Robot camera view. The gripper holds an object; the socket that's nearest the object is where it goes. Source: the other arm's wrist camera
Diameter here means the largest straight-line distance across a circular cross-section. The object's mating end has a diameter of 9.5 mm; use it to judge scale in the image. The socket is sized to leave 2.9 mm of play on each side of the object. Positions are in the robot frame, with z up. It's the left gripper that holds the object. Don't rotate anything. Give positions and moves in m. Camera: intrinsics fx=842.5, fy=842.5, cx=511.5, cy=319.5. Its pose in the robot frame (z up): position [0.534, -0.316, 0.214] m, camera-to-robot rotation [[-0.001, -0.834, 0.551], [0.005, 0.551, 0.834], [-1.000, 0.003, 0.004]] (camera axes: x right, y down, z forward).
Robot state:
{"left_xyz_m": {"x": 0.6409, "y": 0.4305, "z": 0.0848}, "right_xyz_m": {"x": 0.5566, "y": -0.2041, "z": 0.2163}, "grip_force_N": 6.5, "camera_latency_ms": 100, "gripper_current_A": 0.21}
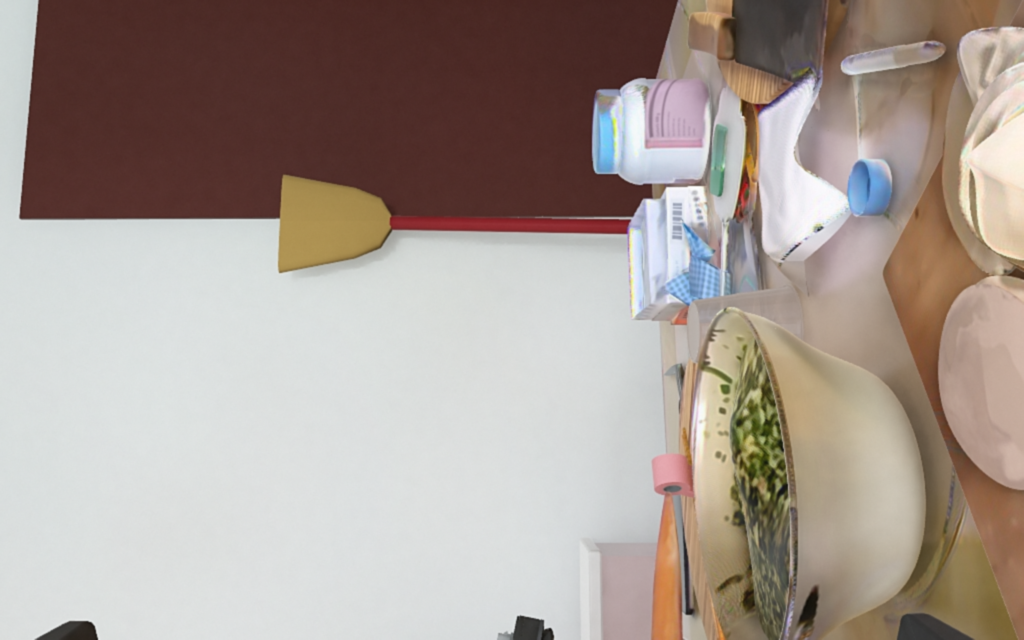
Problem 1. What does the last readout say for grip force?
6.5 N
